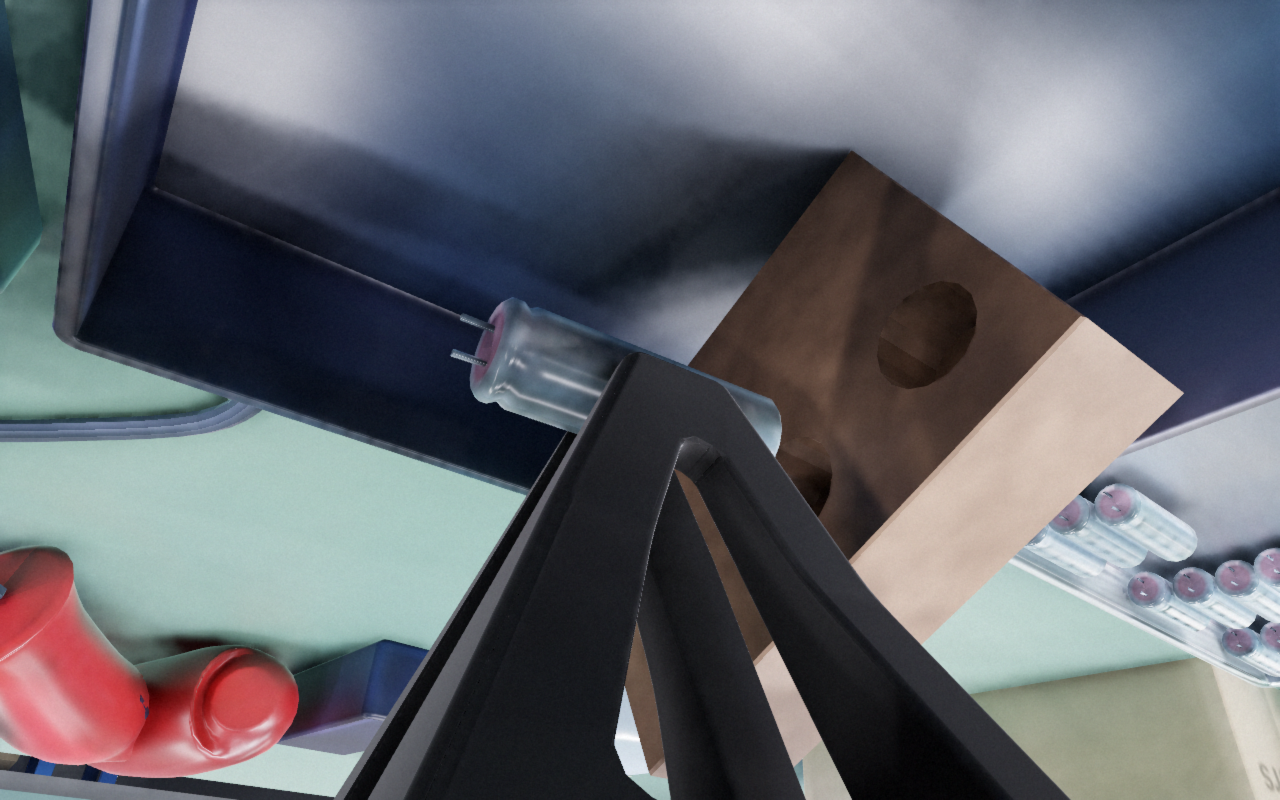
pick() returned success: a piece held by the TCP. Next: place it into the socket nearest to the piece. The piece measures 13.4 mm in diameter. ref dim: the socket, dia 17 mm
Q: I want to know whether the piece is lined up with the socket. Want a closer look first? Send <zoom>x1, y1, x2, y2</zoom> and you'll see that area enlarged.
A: <zoom>350, 130, 1020, 800</zoom>
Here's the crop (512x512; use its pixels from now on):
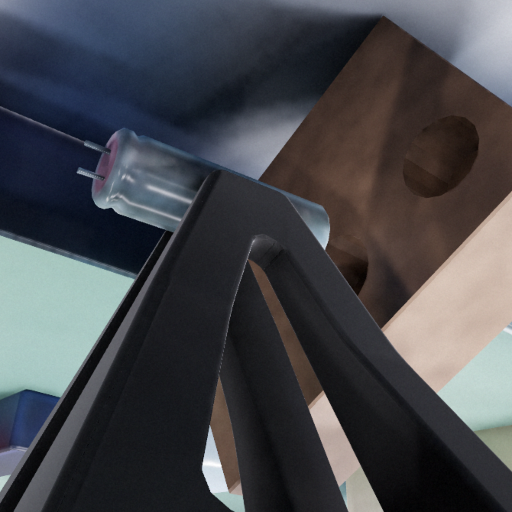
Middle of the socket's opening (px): (336, 273)
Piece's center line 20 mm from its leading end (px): (216, 205)
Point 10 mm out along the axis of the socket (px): (302, 257)
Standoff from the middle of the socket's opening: 17 mm
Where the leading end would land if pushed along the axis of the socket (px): (370, 267)
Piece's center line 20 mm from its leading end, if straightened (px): (224, 199)
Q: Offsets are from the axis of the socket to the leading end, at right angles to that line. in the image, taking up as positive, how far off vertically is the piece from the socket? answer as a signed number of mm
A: +4 mm
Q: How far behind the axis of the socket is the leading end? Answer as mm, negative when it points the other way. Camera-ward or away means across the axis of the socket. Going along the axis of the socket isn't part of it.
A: -8
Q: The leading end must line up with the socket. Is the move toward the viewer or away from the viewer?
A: Away
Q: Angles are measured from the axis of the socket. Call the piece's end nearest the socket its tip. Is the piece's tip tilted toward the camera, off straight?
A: Yes.
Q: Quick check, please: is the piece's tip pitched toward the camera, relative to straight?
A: Yes
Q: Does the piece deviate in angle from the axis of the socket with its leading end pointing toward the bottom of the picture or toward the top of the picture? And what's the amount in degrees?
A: Up, 4°
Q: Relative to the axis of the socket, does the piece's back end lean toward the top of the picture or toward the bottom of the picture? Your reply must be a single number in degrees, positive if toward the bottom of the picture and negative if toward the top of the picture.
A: +4
